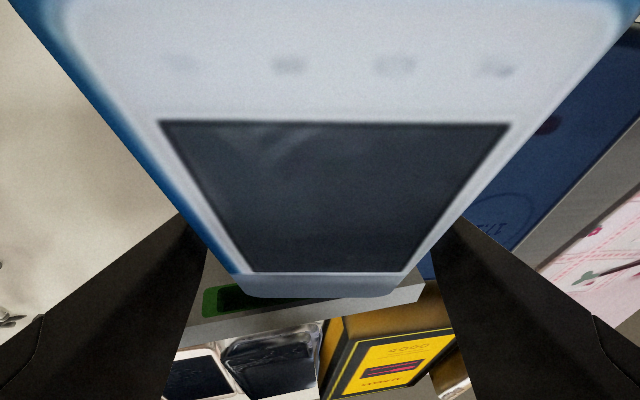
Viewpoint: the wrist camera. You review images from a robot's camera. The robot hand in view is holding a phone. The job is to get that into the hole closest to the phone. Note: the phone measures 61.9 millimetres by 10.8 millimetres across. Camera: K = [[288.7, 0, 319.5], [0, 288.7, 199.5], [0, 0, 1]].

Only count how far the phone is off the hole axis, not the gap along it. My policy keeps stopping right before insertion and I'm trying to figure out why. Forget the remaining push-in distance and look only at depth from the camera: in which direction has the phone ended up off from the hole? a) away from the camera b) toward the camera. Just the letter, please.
b
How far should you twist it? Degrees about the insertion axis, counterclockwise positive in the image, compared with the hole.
+11.1
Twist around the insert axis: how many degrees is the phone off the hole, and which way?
11.1°, clockwise
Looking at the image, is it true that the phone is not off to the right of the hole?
No
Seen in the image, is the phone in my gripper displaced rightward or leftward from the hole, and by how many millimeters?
Rightward, 13.0 mm
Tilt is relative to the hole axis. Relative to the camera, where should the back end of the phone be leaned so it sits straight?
Away from the camera
